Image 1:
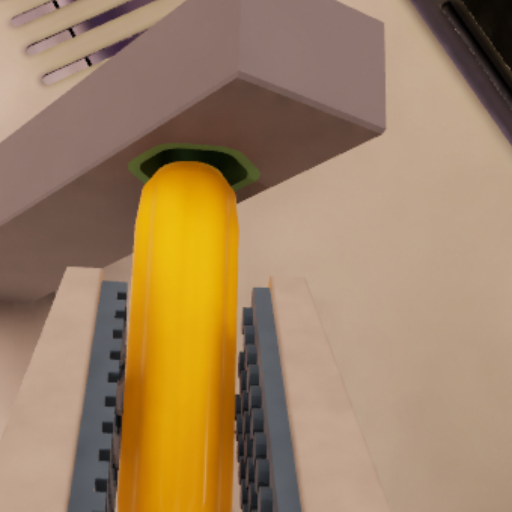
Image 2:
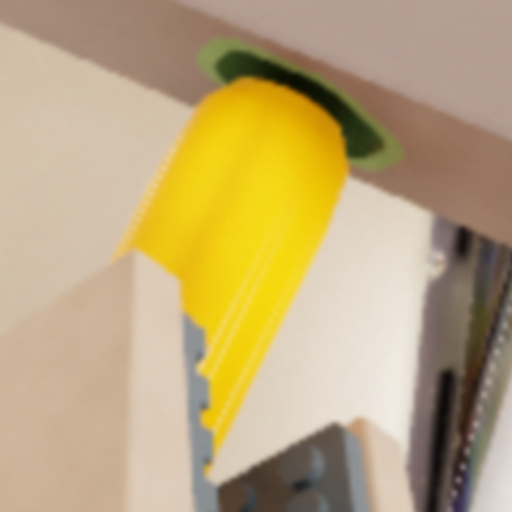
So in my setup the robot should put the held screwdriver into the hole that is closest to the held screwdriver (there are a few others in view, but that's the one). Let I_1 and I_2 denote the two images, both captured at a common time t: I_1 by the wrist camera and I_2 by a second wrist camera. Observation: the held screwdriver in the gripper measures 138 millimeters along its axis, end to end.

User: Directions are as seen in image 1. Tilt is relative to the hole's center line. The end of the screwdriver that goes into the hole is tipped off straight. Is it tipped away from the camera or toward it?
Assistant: away
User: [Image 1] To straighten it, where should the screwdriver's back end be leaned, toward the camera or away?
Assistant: It should be leaned away from the camera.
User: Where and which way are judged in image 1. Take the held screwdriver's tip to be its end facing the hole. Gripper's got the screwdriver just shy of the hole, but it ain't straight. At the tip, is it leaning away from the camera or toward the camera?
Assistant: Away
